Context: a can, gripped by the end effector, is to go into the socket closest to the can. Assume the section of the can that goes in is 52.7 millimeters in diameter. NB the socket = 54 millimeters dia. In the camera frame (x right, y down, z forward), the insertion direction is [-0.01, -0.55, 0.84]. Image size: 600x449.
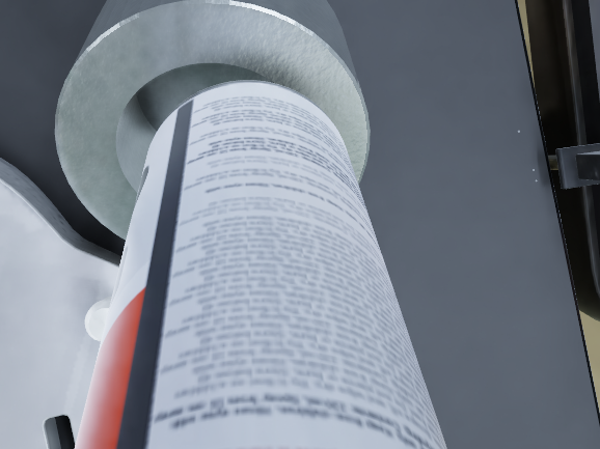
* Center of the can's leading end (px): (247, 170)
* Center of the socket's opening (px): (213, 150)
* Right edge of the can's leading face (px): (344, 173)
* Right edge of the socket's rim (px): (309, 154)
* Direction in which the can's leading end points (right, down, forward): [-0.02, -0.47, 0.88]
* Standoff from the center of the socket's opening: 11.7 mm
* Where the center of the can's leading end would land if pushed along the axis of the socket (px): (247, 146)

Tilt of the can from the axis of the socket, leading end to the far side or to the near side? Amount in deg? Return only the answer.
6° to the far side

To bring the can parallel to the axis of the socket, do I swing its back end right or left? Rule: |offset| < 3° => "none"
none

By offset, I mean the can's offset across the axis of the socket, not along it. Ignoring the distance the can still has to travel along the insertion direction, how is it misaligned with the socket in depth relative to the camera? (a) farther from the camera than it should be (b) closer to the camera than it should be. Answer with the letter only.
b

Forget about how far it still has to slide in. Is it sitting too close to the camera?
Yes
